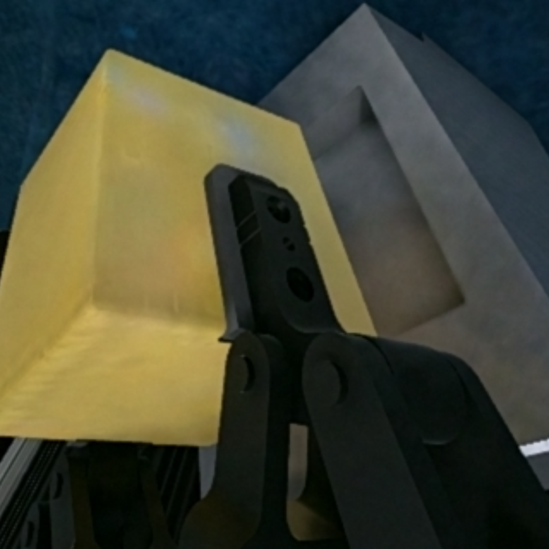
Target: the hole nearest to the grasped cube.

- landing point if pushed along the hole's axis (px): (296, 287)
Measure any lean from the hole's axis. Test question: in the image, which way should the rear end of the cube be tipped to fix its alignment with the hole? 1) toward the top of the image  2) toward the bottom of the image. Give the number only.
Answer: 1
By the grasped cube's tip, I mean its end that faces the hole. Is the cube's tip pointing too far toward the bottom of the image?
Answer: No
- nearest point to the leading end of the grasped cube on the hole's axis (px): (275, 217)
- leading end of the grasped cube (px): (258, 275)
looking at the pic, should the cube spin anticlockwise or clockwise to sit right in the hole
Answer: clockwise
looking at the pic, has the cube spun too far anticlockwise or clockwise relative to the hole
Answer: anticlockwise
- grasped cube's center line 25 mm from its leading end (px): (191, 259)
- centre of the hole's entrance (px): (311, 231)
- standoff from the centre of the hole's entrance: 15.8 mm
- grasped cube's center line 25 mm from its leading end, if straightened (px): (192, 253)
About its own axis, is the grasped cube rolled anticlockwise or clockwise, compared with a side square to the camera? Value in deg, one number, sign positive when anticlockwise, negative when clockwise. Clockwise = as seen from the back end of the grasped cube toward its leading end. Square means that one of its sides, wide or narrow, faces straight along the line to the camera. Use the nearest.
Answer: 32.5
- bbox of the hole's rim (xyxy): [229, 83, 469, 399]
